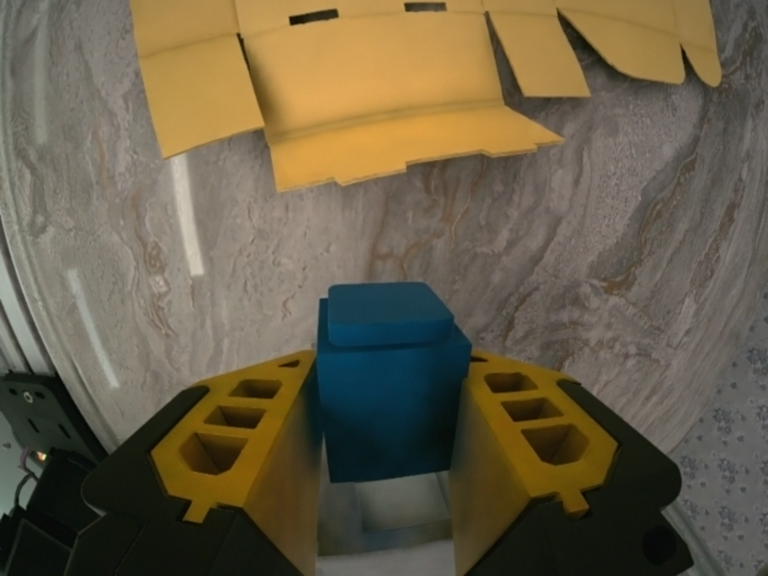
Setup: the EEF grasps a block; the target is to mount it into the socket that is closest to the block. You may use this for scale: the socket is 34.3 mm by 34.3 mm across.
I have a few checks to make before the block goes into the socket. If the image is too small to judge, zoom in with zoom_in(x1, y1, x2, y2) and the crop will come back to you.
zoom_in(210, 230, 530, 550)
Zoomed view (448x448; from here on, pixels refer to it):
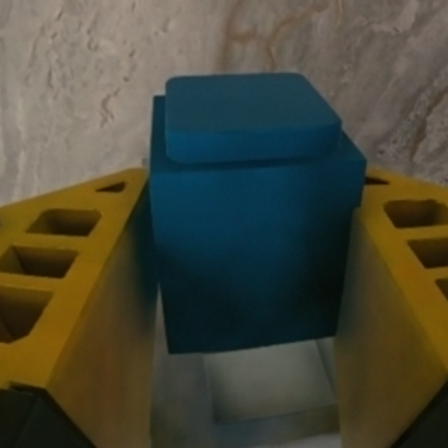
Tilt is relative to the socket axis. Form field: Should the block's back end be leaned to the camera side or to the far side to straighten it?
The back end should be leaned 8.3° to the camera side.
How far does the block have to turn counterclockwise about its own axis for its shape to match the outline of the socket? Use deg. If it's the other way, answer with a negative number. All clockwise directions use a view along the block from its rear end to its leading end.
0.8
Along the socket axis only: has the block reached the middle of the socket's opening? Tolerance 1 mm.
no
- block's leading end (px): (242, 291)
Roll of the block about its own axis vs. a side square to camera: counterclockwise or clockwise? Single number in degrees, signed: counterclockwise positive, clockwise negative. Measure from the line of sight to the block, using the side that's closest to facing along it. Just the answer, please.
9.3
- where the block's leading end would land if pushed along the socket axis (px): (241, 348)
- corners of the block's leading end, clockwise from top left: (164, 250), (298, 240), (339, 336), (168, 355)
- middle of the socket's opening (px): (275, 350)
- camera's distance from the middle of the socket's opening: 12.2 cm
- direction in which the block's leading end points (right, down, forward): [-0.01, 0.95, 0.32]
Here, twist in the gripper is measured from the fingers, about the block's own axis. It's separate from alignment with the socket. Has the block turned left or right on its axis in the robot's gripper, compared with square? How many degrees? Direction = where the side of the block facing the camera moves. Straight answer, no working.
7.9° right
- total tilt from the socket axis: 8.3°
